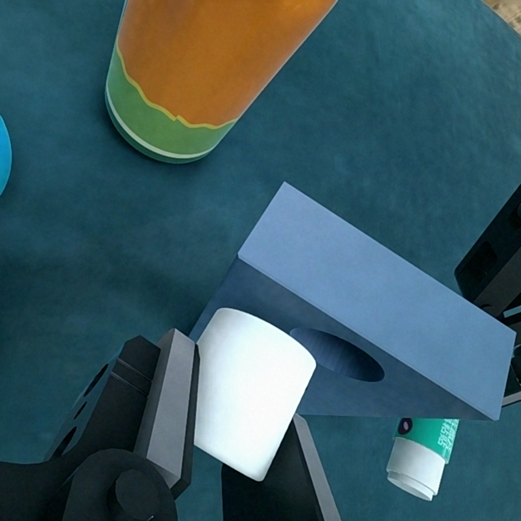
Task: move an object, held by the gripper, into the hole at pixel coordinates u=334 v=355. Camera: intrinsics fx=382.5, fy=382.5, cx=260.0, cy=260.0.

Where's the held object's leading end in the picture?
(264, 339)
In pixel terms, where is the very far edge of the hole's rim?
(325, 367)
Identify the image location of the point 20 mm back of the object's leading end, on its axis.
(218, 424)
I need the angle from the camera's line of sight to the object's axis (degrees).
75°
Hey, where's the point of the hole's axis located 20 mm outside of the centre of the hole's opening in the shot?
(302, 429)
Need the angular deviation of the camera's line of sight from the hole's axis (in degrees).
71°
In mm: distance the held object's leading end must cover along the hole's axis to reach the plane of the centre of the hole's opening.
9.2 mm
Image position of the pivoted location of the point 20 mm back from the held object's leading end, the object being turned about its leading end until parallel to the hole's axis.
(218, 424)
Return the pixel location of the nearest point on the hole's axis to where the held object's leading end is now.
(320, 387)
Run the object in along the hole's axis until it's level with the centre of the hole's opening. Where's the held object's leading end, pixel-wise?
(282, 305)
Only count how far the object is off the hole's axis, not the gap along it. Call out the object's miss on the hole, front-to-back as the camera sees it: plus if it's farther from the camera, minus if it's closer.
-14.6 mm
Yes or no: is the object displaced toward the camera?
Yes
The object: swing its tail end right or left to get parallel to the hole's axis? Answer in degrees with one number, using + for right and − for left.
0
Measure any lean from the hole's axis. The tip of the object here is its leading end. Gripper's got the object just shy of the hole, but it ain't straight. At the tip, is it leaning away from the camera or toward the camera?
Toward
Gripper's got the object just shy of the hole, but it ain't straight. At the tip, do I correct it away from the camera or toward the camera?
Away
